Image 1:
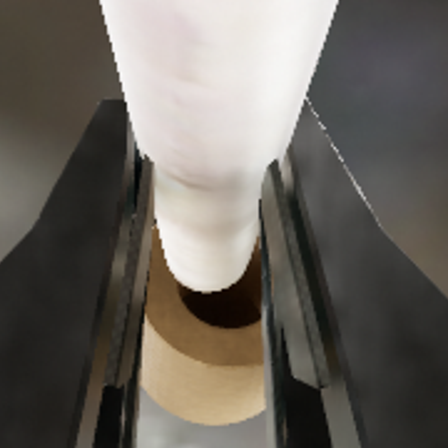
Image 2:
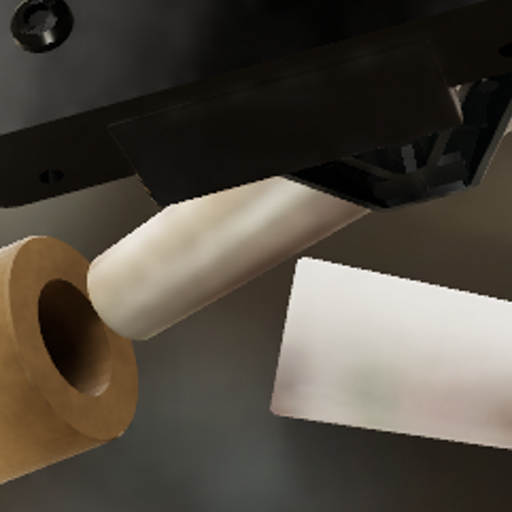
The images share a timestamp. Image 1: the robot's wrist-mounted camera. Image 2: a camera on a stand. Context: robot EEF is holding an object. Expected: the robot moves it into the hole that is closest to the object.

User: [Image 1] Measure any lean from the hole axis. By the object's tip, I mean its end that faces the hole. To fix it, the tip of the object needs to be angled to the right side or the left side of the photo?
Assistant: It needs to be angled to the left side.
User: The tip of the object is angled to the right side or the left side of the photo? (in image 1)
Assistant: It is angled to the right side.
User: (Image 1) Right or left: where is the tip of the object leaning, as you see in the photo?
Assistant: right
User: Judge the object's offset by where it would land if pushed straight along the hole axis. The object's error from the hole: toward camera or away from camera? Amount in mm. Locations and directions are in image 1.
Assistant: Away from camera, 1.0 mm.
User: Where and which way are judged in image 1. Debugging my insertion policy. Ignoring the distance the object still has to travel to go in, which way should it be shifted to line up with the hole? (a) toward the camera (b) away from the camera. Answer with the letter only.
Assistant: a
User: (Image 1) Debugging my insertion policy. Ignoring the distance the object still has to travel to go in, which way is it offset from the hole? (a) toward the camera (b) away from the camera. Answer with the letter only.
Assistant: b
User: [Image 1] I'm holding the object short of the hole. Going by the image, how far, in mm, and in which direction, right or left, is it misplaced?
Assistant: 4.2 mm, left
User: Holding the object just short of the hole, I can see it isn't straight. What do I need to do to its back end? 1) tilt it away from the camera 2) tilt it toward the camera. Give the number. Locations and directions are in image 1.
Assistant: 1
